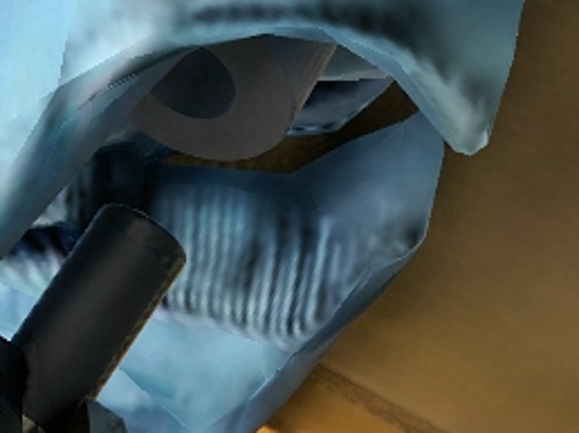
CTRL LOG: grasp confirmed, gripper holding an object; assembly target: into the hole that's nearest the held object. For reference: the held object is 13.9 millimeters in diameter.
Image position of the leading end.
(146, 231)

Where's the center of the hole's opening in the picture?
(185, 78)

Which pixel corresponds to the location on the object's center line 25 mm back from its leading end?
(46, 379)

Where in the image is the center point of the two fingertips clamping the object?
(7, 430)

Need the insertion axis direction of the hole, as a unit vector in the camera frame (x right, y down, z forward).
[0.49, -0.74, 0.46]

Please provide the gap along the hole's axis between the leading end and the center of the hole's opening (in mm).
28 mm

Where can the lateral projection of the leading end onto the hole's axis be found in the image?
(98, 214)

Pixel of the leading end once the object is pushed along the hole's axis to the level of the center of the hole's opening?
(231, 93)

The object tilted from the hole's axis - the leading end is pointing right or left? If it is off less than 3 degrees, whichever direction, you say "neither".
neither

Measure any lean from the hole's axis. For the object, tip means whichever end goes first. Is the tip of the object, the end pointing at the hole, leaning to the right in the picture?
Yes

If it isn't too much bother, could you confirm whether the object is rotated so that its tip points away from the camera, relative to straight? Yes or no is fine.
No

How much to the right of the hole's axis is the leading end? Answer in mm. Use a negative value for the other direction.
+7

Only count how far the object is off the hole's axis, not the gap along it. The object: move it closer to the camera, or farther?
Farther

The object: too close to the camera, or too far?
Too close
